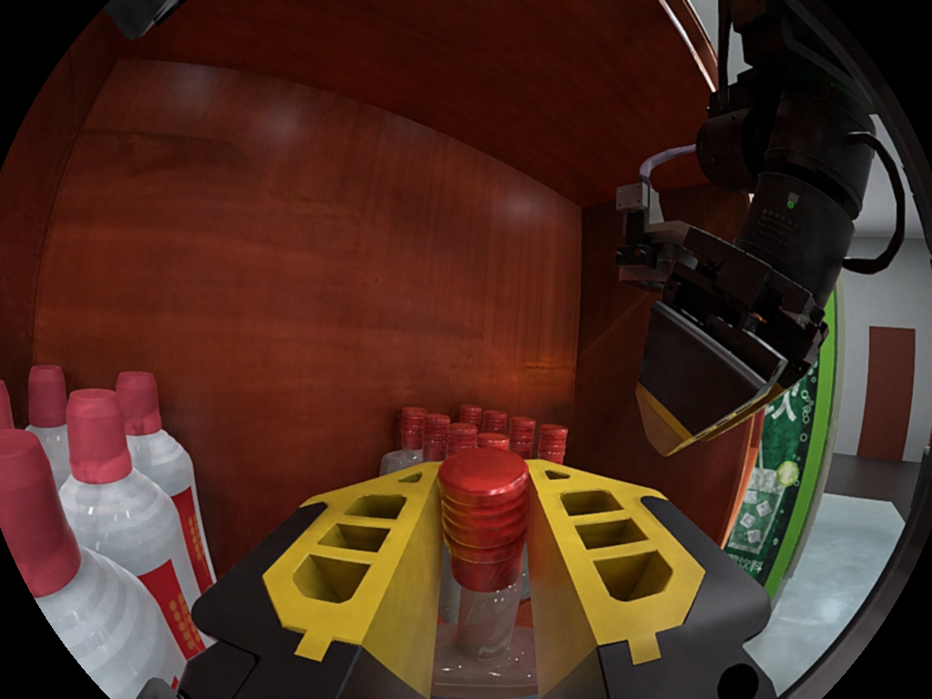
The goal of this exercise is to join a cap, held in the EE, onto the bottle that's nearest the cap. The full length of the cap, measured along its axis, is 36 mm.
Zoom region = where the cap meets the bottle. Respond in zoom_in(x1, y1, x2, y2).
zoom_in(360, 430, 610, 680)
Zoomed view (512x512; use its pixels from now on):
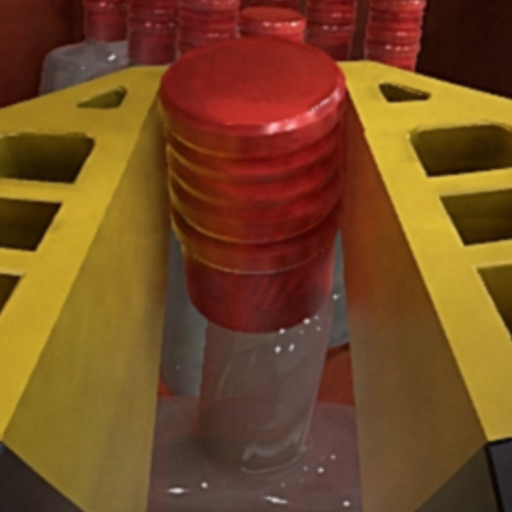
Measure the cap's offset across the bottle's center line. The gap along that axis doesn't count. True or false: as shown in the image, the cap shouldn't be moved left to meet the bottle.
True
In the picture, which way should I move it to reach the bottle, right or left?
right
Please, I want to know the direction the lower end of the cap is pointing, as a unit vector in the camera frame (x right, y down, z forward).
[0.05, 0.98, 0.19]
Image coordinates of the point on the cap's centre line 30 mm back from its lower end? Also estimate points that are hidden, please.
(253, 120)
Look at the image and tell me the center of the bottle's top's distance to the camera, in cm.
11.1 cm
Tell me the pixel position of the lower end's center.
(259, 283)
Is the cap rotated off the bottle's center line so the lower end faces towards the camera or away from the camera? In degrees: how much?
away, 12°
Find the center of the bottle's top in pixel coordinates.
(272, 301)
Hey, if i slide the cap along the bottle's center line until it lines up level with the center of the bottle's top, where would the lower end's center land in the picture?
(257, 301)
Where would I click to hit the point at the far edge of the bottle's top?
(276, 267)
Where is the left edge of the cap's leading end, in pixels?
(188, 278)
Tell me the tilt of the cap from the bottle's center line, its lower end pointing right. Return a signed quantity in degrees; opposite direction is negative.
6
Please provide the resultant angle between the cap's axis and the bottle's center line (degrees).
13°
